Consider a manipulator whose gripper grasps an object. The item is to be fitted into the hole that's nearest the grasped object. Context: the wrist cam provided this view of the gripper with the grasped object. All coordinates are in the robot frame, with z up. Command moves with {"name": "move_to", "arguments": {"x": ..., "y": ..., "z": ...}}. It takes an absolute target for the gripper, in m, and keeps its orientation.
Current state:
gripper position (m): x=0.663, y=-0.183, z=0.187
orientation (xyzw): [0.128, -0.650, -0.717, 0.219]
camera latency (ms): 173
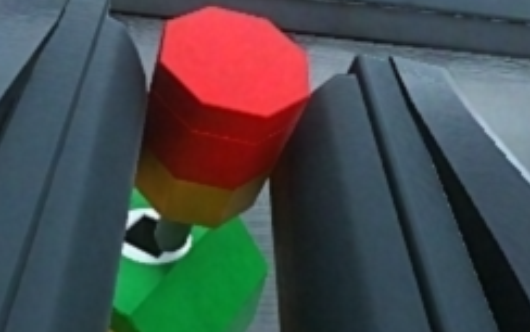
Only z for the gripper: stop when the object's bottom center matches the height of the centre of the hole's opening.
{"name": "move_to", "arguments": {"x": 0.663, "y": -0.183, "z": 0.185}}
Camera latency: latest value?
173 ms
